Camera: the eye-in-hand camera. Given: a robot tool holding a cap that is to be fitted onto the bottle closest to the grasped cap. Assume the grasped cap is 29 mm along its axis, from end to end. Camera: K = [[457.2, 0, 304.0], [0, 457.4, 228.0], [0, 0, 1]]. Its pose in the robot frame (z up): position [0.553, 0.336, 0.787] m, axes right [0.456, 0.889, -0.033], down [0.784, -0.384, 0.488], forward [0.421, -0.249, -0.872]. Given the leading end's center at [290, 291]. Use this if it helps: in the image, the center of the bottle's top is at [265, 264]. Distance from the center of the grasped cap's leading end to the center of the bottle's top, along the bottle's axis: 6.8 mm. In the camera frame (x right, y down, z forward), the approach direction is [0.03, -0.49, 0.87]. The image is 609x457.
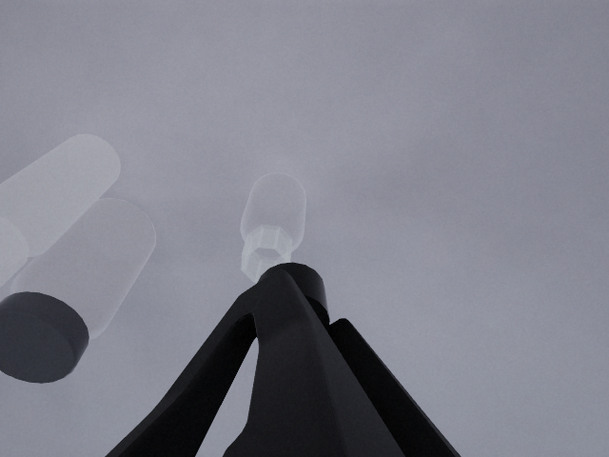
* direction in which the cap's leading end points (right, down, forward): [-0.04, -0.47, 0.88]
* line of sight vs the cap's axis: 36 deg
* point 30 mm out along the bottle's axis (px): [250, 341]
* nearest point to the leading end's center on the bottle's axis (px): [262, 279]
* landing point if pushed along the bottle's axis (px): [291, 276]

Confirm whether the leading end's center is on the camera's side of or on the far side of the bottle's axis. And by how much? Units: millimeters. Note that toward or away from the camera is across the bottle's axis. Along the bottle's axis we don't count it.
far side, 3 mm

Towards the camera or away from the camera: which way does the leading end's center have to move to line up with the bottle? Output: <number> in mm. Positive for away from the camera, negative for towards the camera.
-3

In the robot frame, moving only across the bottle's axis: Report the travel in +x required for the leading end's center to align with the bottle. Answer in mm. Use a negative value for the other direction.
-7

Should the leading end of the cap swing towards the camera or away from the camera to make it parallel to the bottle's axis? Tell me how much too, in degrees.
towards, 2 deg

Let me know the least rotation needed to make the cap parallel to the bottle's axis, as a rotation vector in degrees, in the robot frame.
[4, -1, 0]

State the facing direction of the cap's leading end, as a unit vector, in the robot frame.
[-0.02, -0.07, -1.00]

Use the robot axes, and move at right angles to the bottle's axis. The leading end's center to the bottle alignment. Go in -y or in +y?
-y

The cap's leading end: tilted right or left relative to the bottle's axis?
left

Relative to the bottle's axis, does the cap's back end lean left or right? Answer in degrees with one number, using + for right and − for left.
4

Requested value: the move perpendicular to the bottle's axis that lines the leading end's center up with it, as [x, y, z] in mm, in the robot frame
[-6.6, -4.8, 0.0]
